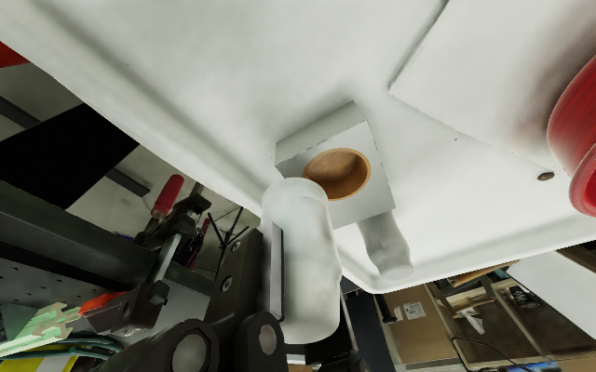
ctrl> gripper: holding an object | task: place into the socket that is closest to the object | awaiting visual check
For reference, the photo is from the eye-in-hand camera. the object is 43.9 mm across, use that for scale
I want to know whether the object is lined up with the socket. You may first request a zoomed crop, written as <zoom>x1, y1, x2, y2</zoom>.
<zoom>120, 50, 420, 350</zoom>
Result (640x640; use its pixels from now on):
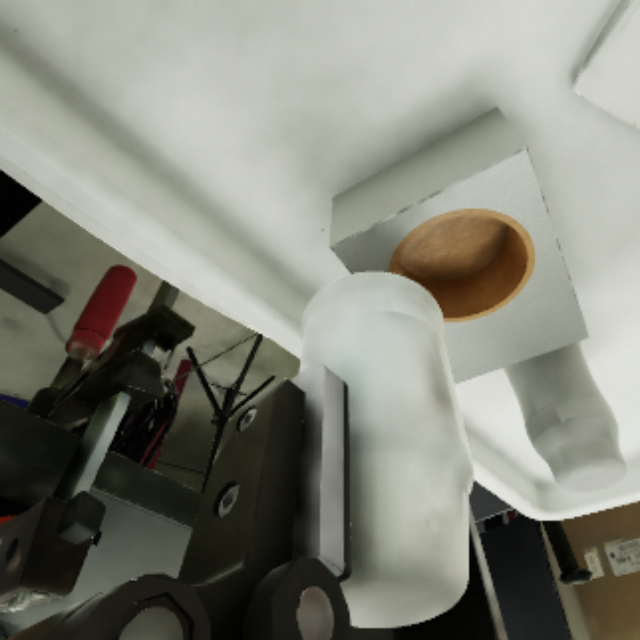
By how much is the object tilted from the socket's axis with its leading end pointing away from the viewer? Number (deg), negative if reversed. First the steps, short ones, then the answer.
If it were straight, the object would be seen about 48° from end-on
It's seen about 40° from end-on
Its tail end leans 48 - 40 = 8° toward the viewer, so its leading end points away from the viewer
Answer: 8
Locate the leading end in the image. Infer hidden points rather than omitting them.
[372, 329]
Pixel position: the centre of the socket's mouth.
[460, 272]
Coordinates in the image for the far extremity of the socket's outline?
[463, 317]
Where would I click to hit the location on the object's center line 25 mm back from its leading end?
[375, 392]
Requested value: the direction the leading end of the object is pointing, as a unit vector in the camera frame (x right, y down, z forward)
[-0.05, -0.57, 0.82]
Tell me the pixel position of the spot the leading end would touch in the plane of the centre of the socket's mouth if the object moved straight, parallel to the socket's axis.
[370, 288]
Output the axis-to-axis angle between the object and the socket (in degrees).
7
